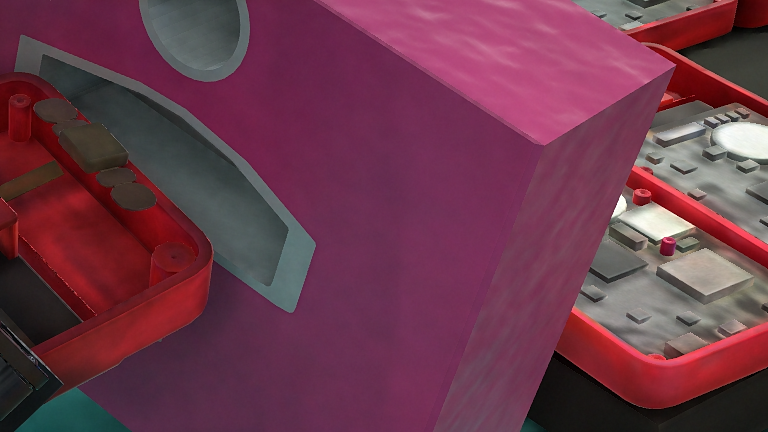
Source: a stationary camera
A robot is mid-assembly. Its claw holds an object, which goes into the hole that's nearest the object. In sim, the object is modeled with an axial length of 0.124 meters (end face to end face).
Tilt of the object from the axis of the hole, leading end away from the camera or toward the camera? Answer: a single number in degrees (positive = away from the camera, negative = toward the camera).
-14
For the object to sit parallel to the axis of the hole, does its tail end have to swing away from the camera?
No
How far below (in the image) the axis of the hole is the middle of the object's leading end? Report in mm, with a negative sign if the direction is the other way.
0.2
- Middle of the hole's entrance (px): (157, 155)
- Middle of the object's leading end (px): (124, 172)
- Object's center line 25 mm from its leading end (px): (9, 225)
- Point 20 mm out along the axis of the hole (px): (82, 191)
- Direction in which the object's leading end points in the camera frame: [0.74, -0.39, 0.55]
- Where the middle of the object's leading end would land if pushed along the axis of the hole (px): (156, 156)
